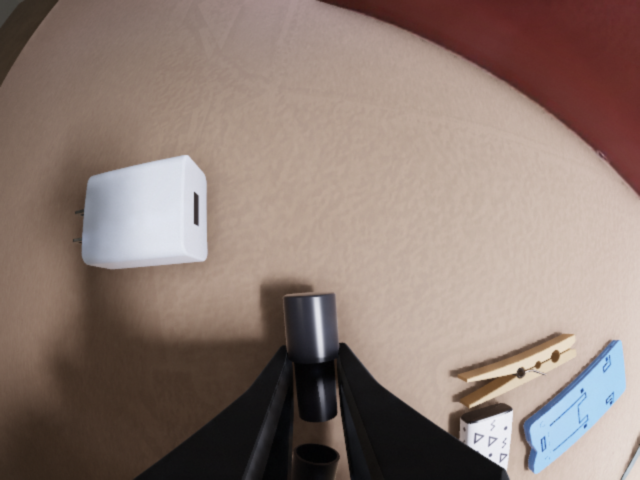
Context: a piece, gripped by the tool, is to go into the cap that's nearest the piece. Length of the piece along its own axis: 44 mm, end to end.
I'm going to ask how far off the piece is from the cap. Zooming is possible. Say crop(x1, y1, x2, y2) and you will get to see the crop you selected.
crop(220, 250, 450, 480)
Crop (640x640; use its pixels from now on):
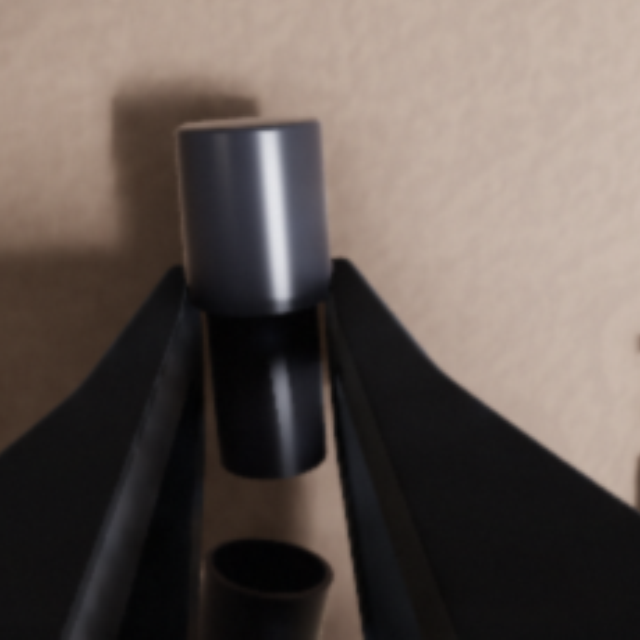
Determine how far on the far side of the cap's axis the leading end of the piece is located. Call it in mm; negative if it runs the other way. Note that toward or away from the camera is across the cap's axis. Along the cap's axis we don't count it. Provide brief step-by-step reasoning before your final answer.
Leading end at [273, 456], cap at [269, 565]
Gap along the axis ≈ 18.1 mm
Pushed straight in, it lands at [252, 572]
Its miss has a component of 9.3 px closer to the camera
Scale that way ≈ 3.44 px/mm
Offset = 9.3 / 3.44 = 2.7 mm
Answer: -2.7
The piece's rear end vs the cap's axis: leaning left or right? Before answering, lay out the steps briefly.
Leading end at [273, 456]
30 mm back along its center line: [255, 233]
If it were straight, that would be at [309, 232]
The difference has a component of 51.9 px left
At about 8.24 px/mm, that's 51.9 / 8.24 = 6.3 mm
Its rear end leans asin(6.3 / 30) = 12° that way, so its leading end points right
Answer: Left
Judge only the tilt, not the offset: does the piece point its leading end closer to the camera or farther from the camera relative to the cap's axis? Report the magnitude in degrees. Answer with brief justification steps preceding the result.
If it were straight, the piece would be seen about 68° from end-on
It's seen about 64° from end-on
Its rear end leans 68 - 64 = 4° closer to the camera, so its leading end points farther from the camera
Answer: 4° farther
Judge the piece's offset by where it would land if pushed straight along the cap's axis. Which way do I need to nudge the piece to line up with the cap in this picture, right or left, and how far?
Right, 2.0 mm
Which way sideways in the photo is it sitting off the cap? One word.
left
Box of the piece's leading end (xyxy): [219, 434, 327, 480]
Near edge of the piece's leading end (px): [269, 480]
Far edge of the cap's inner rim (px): [273, 540]
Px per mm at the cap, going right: 7.5
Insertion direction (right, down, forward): [-0.15, 0.97, -0.18]
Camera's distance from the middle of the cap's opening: 12.3 cm
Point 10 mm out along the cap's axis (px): [280, 503]
